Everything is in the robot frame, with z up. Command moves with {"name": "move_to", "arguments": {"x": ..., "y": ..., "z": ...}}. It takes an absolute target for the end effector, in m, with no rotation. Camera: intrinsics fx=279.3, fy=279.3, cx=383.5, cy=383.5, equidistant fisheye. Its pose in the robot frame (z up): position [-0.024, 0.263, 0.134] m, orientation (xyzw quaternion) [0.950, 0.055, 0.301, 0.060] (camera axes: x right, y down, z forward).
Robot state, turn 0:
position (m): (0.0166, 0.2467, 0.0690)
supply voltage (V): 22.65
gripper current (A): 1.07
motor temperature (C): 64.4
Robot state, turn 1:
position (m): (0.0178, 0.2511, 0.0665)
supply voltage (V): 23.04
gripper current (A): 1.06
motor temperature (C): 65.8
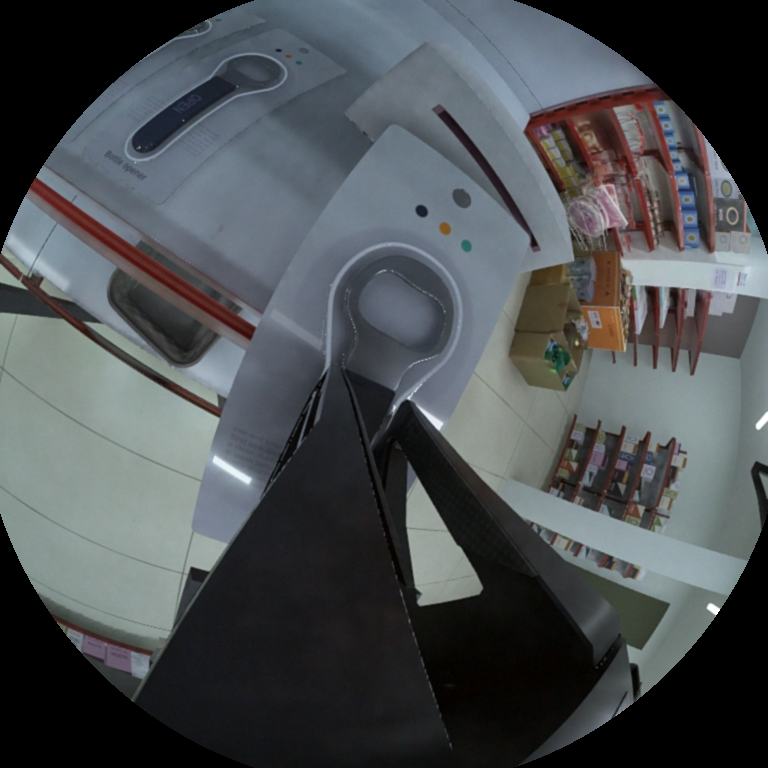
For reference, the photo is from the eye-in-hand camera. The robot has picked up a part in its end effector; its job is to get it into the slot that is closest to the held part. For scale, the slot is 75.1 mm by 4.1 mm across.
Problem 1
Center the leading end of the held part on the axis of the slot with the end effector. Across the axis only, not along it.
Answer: {"name": "move_to", "arguments": {"x": 0.0275, "y": 0.2477, "z": 0.0705}}
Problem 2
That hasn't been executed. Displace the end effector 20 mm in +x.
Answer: {"name": "move_to", "arguments": {"x": 0.0378, "y": 0.2511, "z": 0.0665}}
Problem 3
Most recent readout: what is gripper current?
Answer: 1.06 A
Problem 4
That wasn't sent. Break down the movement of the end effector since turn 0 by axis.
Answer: (0.0012, 0.0044, -0.0025)
